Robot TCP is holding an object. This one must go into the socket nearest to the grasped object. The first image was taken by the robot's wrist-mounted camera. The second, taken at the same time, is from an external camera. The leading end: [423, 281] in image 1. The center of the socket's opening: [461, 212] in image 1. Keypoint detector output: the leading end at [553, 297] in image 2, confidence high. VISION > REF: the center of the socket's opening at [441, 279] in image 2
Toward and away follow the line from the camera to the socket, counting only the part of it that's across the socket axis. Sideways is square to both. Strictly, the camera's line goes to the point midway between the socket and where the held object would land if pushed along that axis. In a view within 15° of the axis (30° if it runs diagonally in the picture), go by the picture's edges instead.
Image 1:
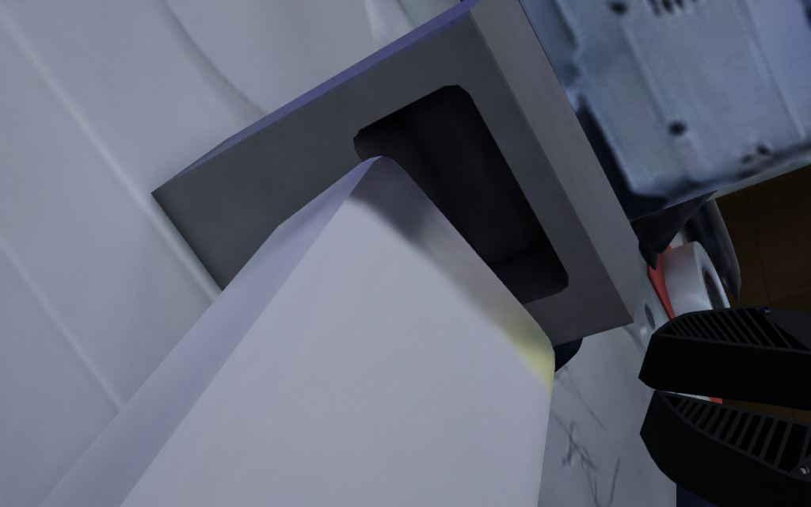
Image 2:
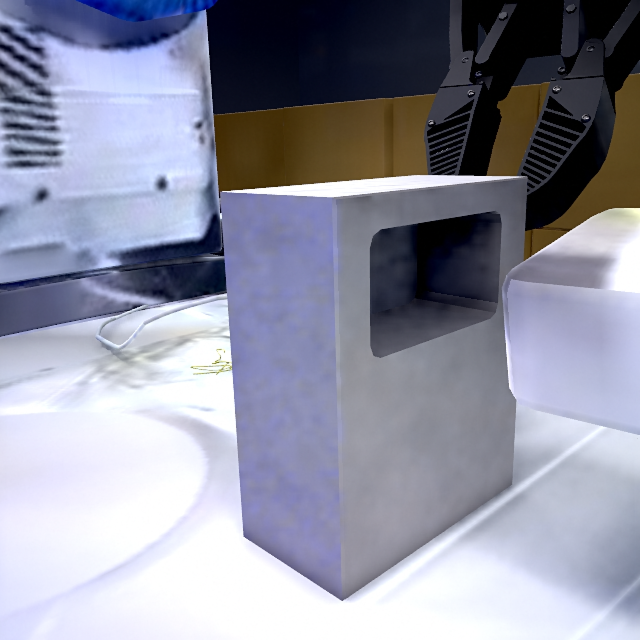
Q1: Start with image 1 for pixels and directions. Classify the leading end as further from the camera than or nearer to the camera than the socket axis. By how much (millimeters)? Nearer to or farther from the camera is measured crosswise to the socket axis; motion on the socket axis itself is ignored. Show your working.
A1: Image 1: leading end at [423, 281], socket at [461, 212]
Image 2: leading end at [553, 297], socket at [441, 279]
Let g be the gap along the axis, d the offset away from image 1's camera, and s the offset to the right in image 1
s ≈ -0.3 mm
In image 1 it looks 16.7 mm out along the axis: 0.49 g + 0.87 d = 16.7
In image 2 it looks 27.4 mm out along the axis: 0.82 g + 0.44 d + 0.37 s = 27.4
Solving: g = 33.3 mm, d = 0.4 mm
So: 0.4 mm further

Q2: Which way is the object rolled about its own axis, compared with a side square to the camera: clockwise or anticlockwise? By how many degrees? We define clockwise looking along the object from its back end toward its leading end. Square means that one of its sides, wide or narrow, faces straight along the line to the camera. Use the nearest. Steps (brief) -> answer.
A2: Across its leading end, its midline runs from [342, 189] to [499, 364]
Square to the camera, that would run from [311, 233] to [537, 329]
So it's rolled about 30° clockwise
So: 30° clockwise

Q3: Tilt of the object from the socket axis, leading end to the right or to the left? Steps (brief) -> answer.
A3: Leading end at [423, 281]
30 mm back along its center line: [386, 369]
If it were straight, that would be at [378, 366]
The difference has a component of 8.4 px to the right
At about 5.54 px/mm, that's 8.4 / 5.54 = 1.5 mm
Its back end leans asin(1.5 / 30) = 3° that way, so its leading end points to the left
So: left

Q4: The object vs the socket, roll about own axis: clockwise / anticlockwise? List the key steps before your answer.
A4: Across its leading end, its midline runs from [342, 189] to [499, 364]
Matched to the socket, that would run from [358, 179] to [482, 371]
So it's rolled about 10° anticlockwise
So: anticlockwise
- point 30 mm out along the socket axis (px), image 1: [429, 272]
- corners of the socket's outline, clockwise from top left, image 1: [346, 136], [460, 76], [575, 287], [462, 324]
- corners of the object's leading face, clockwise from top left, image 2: [494, 275], [595, 210], [598, 315], [504, 398]
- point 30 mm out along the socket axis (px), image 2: [540, 293]
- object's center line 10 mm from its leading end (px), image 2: [594, 301]
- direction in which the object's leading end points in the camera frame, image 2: [-0.71, -0.12, 0.69]
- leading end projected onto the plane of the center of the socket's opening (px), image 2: [441, 280]
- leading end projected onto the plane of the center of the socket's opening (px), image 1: [459, 213]

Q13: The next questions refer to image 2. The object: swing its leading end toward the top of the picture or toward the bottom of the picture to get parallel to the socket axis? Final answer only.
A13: up
